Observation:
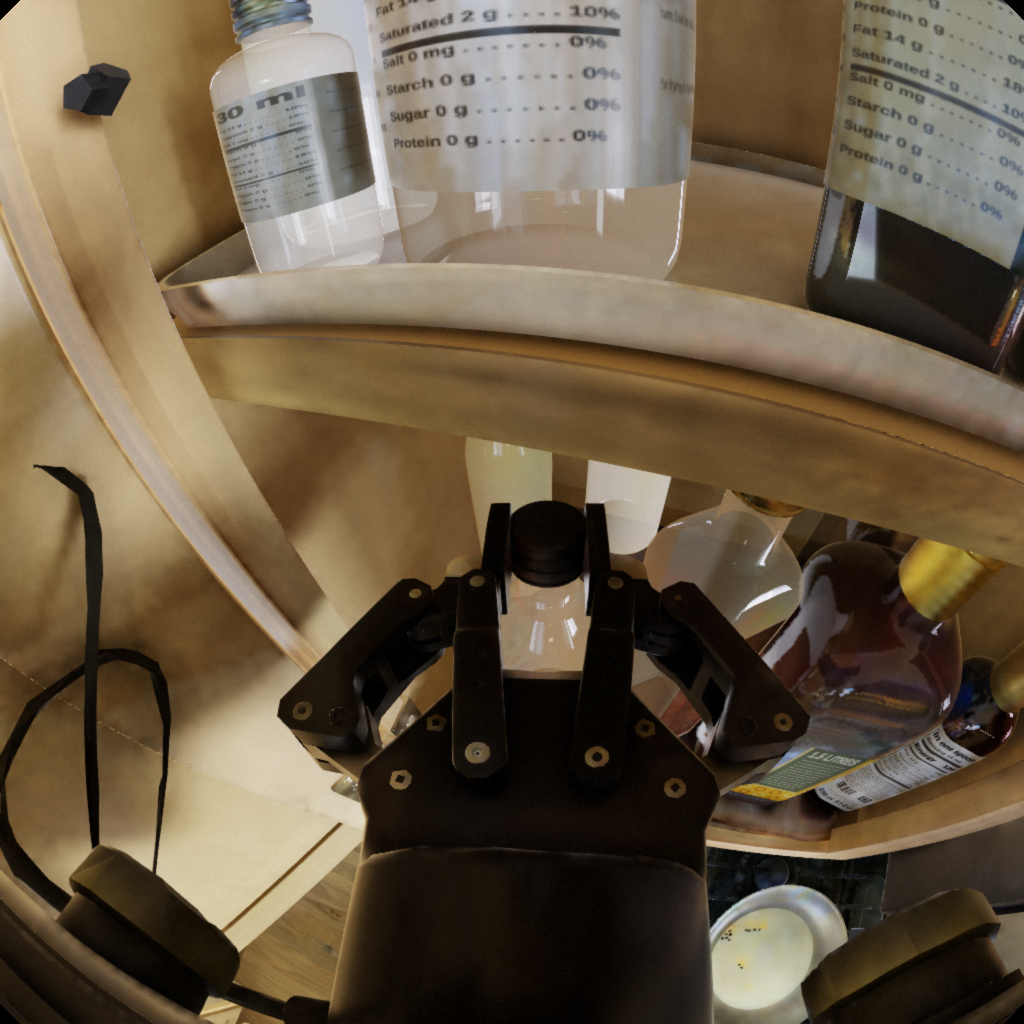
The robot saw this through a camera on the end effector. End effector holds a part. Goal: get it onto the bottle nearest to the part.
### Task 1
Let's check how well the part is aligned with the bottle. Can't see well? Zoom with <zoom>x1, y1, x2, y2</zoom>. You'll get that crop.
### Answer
<zoom>520, 490, 660, 630</zoom>
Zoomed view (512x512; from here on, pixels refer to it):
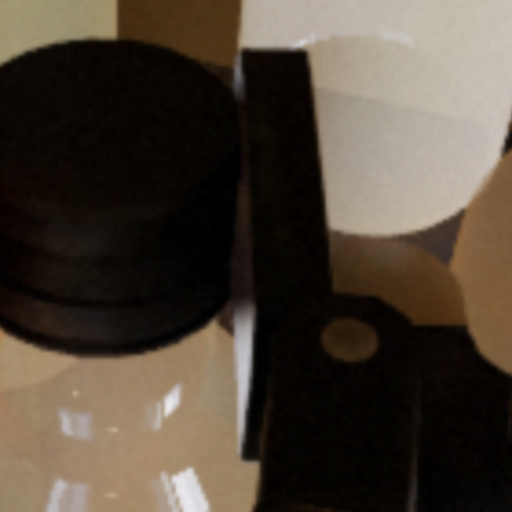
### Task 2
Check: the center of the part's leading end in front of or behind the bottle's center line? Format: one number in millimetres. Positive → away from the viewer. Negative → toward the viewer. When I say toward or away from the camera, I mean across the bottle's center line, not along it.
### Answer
-0.4
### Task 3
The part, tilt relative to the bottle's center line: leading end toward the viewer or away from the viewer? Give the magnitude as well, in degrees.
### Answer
13° toward
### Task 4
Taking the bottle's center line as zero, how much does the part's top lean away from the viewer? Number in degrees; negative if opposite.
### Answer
13
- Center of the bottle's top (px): x=104, y=283
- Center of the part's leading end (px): x=101, y=260
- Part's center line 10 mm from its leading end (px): x=101, y=187
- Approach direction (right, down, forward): [0.06, 0.65, 0.76]
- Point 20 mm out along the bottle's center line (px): x=104, y=170
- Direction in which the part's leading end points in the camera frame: [0.05, 0.81, 0.59]
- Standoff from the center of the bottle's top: 5.0 mm
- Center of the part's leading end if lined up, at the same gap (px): x=104, y=257
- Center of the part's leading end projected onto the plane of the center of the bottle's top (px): x=101, y=286
